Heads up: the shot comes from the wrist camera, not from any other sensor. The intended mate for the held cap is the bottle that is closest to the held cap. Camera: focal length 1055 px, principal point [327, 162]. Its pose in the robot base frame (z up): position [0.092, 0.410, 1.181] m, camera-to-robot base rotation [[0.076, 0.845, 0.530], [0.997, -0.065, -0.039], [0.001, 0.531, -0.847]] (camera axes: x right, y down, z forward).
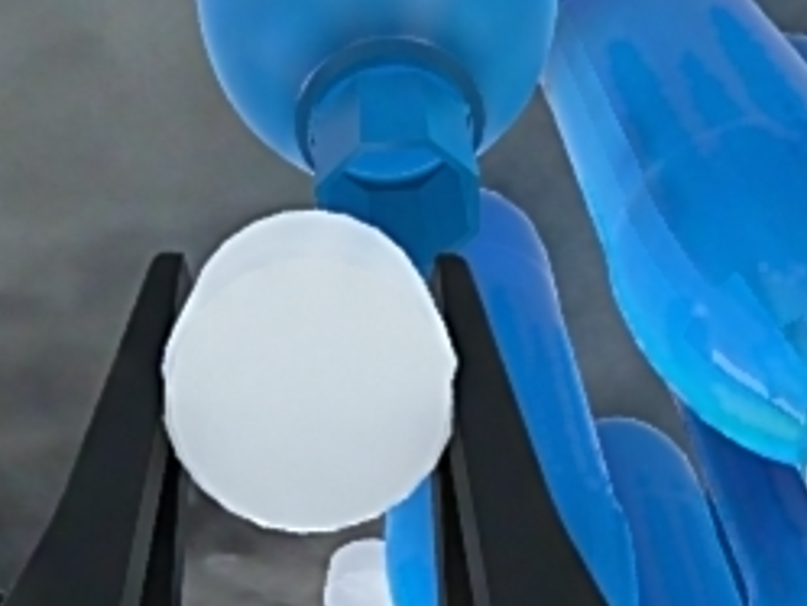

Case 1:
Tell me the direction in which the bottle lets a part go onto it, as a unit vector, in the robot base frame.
[0.00, 0.00, -1.00]
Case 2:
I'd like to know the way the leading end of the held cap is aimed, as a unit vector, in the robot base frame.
[0.44, -0.05, -0.90]
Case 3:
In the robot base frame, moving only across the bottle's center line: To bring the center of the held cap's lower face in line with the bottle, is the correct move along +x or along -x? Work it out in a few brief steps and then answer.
Move right ≈ 12.6 mm, along [0.03, 1.00, 0.00]
Move to the far side ≈ 1.0 mm, along [1.00, -0.03, 0.00]
x: 12.6 × 0.03 + 1.0 × 1.0 = 1.4 mm
Answer: +x
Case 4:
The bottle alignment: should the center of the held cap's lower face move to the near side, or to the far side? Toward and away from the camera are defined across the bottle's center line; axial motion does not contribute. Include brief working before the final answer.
Leading end at [309, 332], bottle at [398, 210]
Gap along the axis ≈ 27.3 mm
Pushed straight on, it lands at [311, 208]
Its miss has a component of 5.7 px to the near side
Scale that way ≈ 5.64 px/mm
Offset = 5.7 / 5.64 = 1.0 mm
Answer: Far side
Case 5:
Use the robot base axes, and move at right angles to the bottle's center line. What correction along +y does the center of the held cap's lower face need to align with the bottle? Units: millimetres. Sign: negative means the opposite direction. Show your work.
Move right ≈ 12.6 mm, along [0.03, 1.00, 0.00]
Move to the far side ≈ 1.0 mm, along [1.00, -0.03, 0.00]
y: 12.6 × 1.0 + 1.0 × -0.03 = 12.6 mm
Answer: 12.6
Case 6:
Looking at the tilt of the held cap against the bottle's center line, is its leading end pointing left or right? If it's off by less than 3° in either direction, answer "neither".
neither
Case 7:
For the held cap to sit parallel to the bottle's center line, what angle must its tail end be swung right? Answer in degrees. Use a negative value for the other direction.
-2
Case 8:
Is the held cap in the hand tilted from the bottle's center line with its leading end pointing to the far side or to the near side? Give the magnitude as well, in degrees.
26° to the far side
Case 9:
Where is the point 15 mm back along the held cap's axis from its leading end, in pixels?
[309, 369]
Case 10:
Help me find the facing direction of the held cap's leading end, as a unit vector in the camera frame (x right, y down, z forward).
[-0.02, -0.11, 0.99]
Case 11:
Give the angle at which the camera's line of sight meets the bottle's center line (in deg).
35
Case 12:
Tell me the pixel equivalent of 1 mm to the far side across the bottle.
5.6
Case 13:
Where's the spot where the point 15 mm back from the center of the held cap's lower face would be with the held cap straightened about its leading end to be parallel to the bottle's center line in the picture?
[307, 422]
